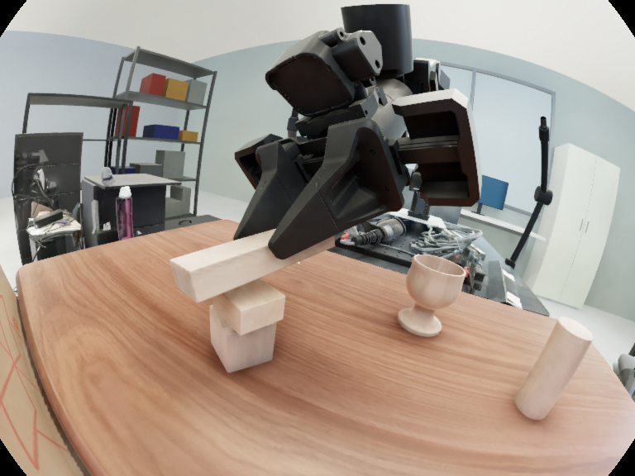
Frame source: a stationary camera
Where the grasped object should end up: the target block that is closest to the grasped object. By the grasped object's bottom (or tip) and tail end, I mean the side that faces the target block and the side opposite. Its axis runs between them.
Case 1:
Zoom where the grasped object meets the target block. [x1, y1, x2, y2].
[120, 150, 360, 390]
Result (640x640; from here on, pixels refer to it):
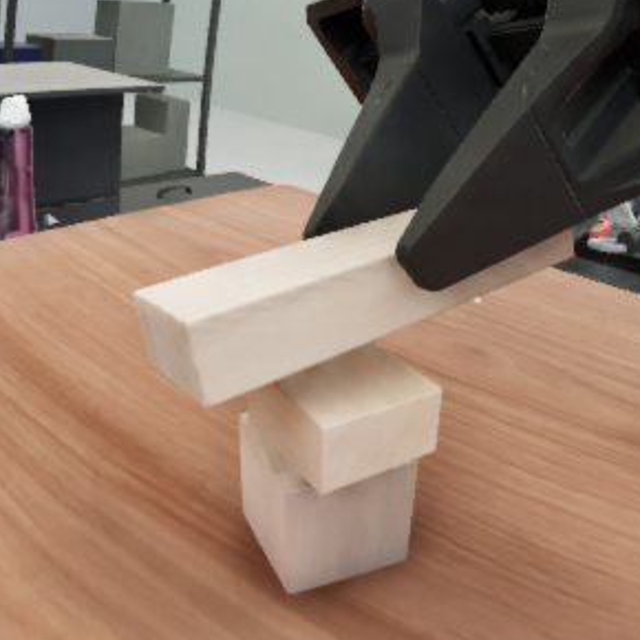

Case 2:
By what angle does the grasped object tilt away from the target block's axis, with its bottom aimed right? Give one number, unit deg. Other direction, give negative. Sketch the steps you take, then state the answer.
Bottom at (380, 307)
10 mm back along its center line: (372, 259)
If it were straight, that would be at (385, 261)
The difference has a component of 13.2 px left
At about 5.07 px/mm, that's 13.2 / 5.07 = 2.6 mm
Its tail end leans asin(2.6 / 10) = 15° that way, so its bottom points right
Answer: 15

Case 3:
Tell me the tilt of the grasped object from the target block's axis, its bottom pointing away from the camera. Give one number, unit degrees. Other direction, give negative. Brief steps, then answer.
Bottom at (380, 307)
10 mm back along its center line: (372, 259)
If it were straight, that would be at (385, 261)
The difference has a component of 1.7 px away from the camera
At about 1.73 px/mm, that's 1.7 / 1.73 = 1.0 mm
Its tail end leans asin(1.0 / 10) = 6° that way, so its bottom points towards the camera
Answer: -6

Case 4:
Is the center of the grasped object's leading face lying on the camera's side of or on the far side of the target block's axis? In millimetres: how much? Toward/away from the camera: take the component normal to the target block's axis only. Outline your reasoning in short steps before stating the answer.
Bottom at (380, 307), target block at (342, 372)
Gap along the axis ≈ 11.4 mm
Pushed straight on, it lands at (375, 357)
Its miss has a component of 17.5 px away from the camera
Scale that way ≈ 2.36 px/mm
Offset = 17.5 / 2.36 = 7.4 mm
Answer: Far side, 7.4 mm

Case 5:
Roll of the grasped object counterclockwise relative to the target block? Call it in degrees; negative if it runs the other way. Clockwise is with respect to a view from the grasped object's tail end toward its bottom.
0
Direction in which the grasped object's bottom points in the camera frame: [0.10, 0.97, 0.23]
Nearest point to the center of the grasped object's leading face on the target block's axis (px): (346, 320)
